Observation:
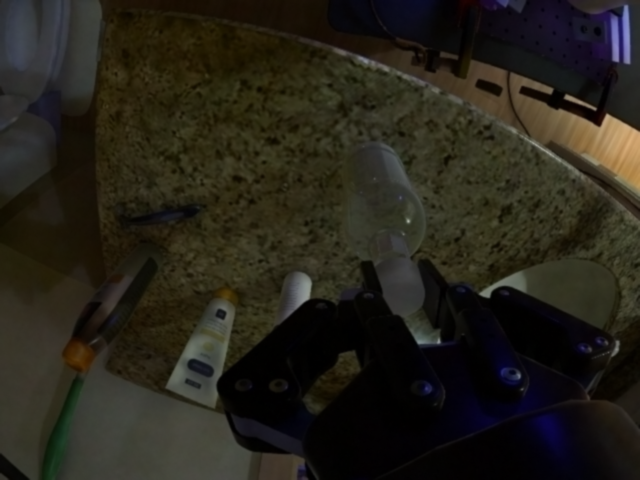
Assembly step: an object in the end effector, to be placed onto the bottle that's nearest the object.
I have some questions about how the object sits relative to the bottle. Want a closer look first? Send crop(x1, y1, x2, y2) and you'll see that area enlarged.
crop(330, 220, 430, 320)
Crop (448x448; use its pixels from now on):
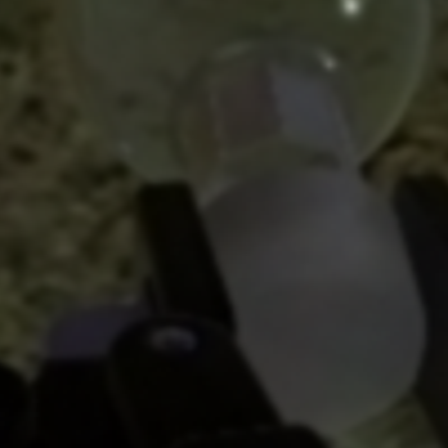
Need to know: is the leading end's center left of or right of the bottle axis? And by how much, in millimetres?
0.3 mm left
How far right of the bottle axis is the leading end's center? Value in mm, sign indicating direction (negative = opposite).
-0.3
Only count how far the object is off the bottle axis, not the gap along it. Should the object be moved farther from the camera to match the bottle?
Yes
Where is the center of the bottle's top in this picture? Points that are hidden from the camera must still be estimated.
[281, 202]
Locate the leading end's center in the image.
[289, 255]
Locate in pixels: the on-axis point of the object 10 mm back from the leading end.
[302, 311]
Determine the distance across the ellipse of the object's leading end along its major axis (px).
226
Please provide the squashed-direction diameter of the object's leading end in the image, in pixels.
166
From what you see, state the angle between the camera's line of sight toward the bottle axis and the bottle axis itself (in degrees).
39.4
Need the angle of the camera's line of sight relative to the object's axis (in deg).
43.0
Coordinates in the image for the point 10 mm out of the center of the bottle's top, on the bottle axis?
[291, 251]
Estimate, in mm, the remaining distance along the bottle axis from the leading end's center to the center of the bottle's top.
12.9 mm
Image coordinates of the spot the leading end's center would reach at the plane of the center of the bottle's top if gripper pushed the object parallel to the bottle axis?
[276, 190]
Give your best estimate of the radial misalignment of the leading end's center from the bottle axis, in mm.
2.0
